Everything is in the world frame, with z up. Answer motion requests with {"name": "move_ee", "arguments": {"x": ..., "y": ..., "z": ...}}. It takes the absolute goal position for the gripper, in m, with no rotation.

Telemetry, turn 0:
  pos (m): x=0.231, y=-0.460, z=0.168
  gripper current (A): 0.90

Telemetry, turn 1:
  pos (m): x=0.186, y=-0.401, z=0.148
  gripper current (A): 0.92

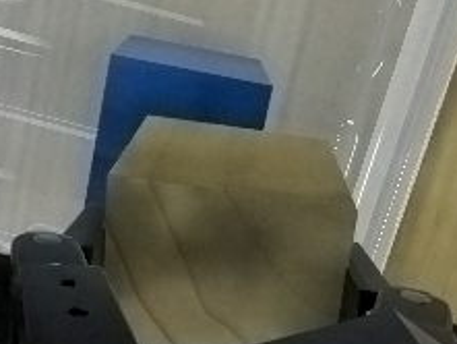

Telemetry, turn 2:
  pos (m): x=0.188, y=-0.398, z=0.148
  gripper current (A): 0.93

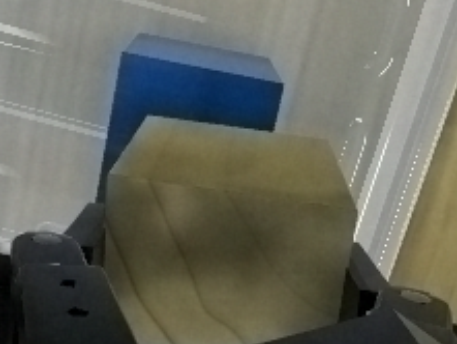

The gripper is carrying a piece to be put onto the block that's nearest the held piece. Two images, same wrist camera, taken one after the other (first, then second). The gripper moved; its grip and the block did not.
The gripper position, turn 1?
x=0.186, y=-0.401, z=0.148
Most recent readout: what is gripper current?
0.93 A
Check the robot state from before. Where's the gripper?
x=0.188, y=-0.398, z=0.148
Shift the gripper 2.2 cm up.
{"name": "move_ee", "arguments": {"x": 0.188, "y": -0.398, "z": 0.170}}
